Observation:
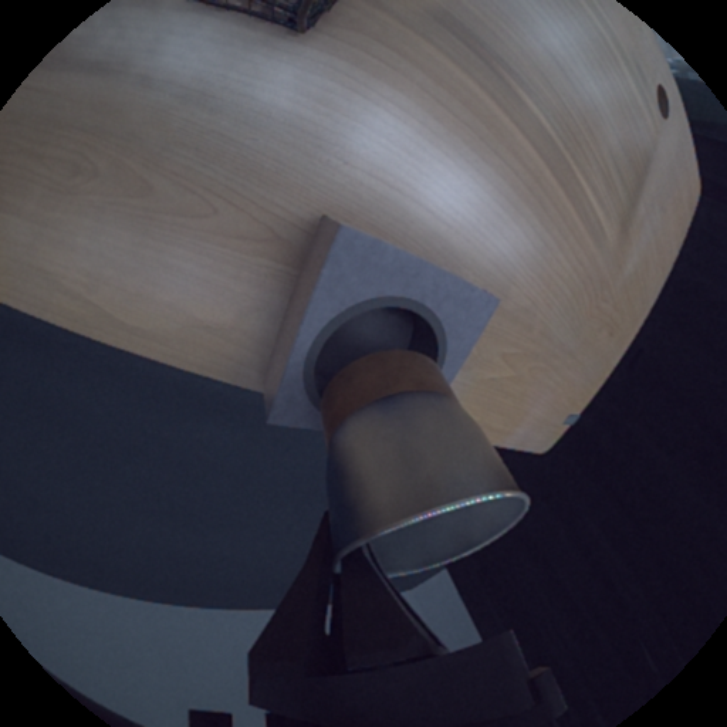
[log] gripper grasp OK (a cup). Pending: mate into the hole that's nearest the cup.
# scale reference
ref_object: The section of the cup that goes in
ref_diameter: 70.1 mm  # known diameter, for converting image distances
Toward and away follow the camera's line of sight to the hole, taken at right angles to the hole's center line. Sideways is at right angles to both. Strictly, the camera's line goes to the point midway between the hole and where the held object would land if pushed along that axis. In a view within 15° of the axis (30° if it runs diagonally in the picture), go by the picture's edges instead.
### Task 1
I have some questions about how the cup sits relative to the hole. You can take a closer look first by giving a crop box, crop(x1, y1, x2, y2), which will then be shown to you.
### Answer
crop(190, 270, 550, 630)
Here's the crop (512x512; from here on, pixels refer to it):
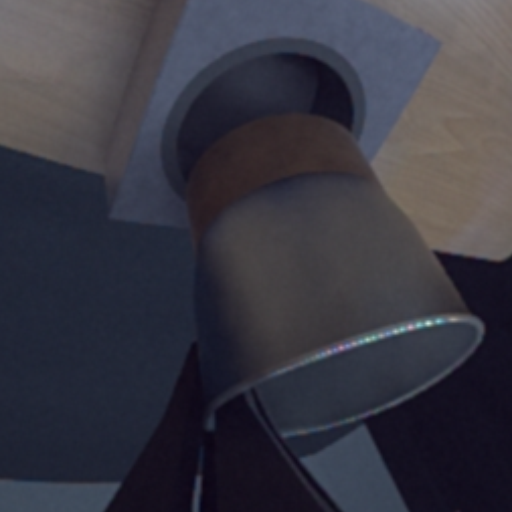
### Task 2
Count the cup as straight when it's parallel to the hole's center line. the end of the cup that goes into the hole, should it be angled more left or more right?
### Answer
left
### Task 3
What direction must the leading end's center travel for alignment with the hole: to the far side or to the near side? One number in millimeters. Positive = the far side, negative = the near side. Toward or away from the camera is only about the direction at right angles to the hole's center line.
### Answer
-11.6
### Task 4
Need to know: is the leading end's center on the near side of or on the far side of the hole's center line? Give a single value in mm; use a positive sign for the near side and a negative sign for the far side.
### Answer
-11.6
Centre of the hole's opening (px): (270, 140)
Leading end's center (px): (277, 187)
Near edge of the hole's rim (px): (229, 68)
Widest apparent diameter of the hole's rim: 189 px
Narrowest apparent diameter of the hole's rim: 143 px
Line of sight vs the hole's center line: 41 deg
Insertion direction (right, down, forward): [-0.31, -0.55, 0.78]
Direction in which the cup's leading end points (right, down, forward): [-0.19, -0.60, 0.78]
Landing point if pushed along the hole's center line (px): (266, 167)
